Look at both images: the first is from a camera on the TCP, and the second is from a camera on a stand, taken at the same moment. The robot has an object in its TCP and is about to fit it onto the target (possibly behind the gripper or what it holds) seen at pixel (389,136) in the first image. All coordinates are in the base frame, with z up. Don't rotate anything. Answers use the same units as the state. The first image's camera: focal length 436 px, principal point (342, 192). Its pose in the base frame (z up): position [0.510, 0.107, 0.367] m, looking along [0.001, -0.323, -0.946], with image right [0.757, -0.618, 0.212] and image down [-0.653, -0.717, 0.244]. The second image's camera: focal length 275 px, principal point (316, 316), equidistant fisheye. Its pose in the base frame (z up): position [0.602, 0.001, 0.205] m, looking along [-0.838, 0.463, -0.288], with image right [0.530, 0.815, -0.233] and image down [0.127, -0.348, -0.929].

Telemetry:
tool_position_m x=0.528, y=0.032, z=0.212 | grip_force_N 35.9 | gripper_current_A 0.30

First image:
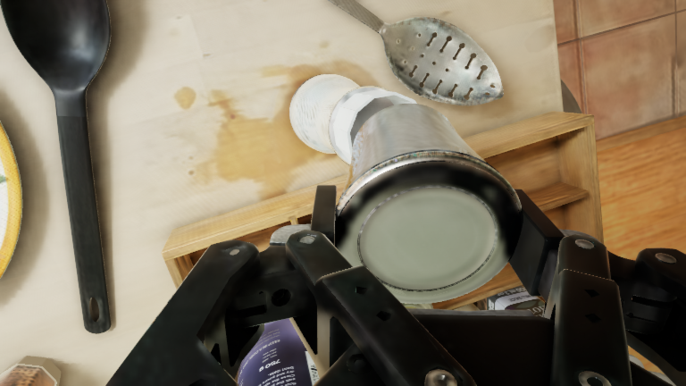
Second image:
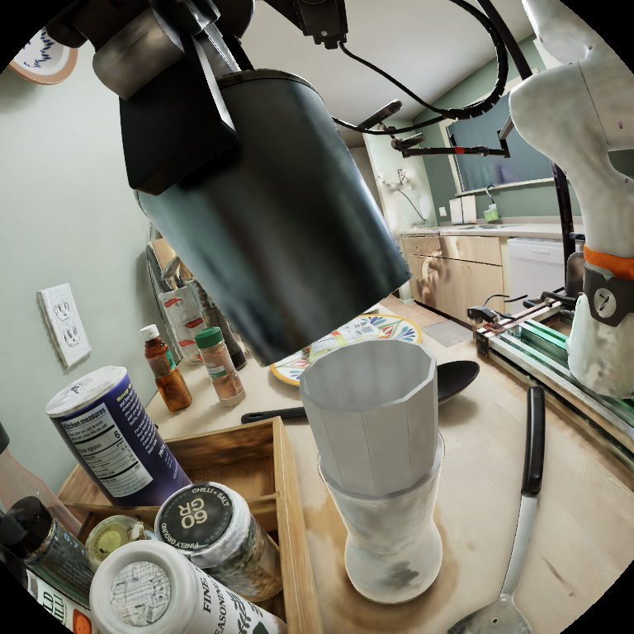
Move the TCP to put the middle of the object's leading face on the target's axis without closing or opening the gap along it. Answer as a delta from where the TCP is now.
x=0.002, y=0.005, z=0.000
